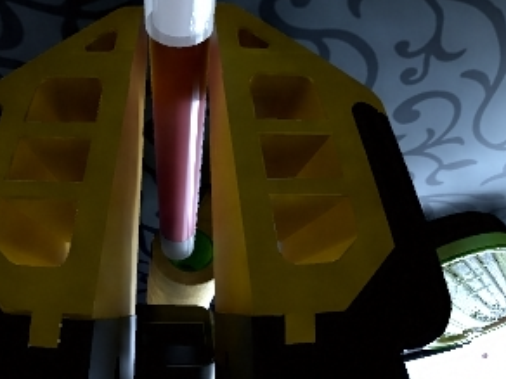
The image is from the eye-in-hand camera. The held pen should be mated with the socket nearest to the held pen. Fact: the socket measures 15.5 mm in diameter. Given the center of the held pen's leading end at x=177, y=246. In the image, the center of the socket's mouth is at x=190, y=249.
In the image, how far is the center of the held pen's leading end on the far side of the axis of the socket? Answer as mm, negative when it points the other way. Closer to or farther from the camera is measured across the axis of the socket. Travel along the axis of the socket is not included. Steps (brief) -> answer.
Leading end at x=177, y=246, socket at x=190, y=249
Gap along the axis ≈ 2.1 mm
Pushed straight in, it lands at x=176, y=249
Its miss has a component of 2.6 px toward the camera
Scale that way ≈ 2.56 px/mm
Offset = 2.6 / 2.56 = 1.0 mm
=> -1.0

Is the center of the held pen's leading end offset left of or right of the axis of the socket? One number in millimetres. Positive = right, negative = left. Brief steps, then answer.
Leading end at x=177, y=246, socket at x=190, y=249
Gap along the axis ≈ 2.1 mm
Pushed straight in, it lands at x=176, y=249
Its miss has a component of 13.2 px left
Scale that way ≈ 2.86 px/mm
Offset = 13.2 / 2.86 = 4.6 mm
=> -4.6

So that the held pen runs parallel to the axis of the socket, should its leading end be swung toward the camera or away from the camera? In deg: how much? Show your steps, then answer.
If it were straight, the held pen would be seen about 25° from end-on
It's seen about 24° from end-on
Its tail end leans 25 - 24 = 1° toward the camera, so its leading end points away from the camera
=> 1° toward

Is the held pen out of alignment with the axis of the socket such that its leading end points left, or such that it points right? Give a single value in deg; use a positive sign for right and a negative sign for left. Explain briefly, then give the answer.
Leading end at x=177, y=246
50 mm back along its center line: x=178, y=168
If it were straight, that would be at x=192, y=167
The difference has a component of 14.0 px left
At about 3.79 px/mm, that's 14.0 / 3.79 = 3.7 mm
Its tail end leans asin(3.7 / 50) = 4° that way, so its leading end points right
=> 4

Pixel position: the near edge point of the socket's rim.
x=186, y=269

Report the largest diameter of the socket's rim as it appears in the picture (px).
44

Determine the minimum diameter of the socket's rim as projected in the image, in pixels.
39

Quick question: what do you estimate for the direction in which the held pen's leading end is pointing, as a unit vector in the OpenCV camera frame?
[-0.01, 0.62, 0.78]

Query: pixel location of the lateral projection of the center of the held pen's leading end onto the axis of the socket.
x=191, y=246
